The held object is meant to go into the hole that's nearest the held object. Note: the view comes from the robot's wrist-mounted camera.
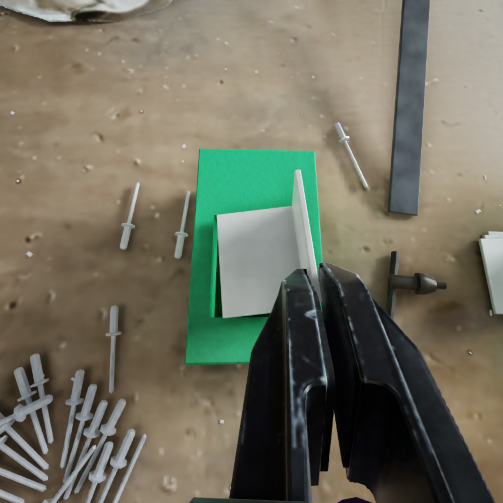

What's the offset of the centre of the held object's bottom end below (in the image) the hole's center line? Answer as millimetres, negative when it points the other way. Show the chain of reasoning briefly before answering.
Bottom at [261, 259], hole at [253, 263]
Gap along the axis ≈ 4.6 mm
Pushed straight in, it lands at [261, 261]
Its miss has a component of 1.7 px toward the top of the picture
Scale that way ≈ 2.37 px/mm
Offset = 1.7 / 2.37 = 0.7 mm
Answer: -0.7
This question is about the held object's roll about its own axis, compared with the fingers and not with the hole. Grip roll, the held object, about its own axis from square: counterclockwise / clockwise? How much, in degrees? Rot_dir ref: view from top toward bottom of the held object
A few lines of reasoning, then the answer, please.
Across its bottom, its midline runs from [220, 264] to [303, 254]
Square in the fingers, that would run from [220, 259] to [303, 259]
So it's rolled about 7° counterclockwise
Answer: 7° counterclockwise
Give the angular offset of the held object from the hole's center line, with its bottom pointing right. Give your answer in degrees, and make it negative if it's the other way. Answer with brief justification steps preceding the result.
Bottom at [261, 259]
30 mm back along its center line: [255, 240]
If it were straight, that would be at [265, 240]
The difference has a component of 10.1 px left
At about 3.18 px/mm, that's 10.1 / 3.18 = 3.2 mm
Its top leans asin(3.2 / 30) = 6° that way, so its bottom points right
Answer: 6
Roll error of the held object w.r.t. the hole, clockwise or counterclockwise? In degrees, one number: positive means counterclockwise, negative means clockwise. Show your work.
Across its bottom, its midline runs from [220, 264] to [303, 254]
Matched to the hole, that would run from [220, 260] to [303, 258]
So it's rolled about 6° counterclockwise
Answer: 6
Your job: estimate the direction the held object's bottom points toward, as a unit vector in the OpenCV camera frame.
[0.05, 0.32, 0.94]
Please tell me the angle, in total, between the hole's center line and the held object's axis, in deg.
6
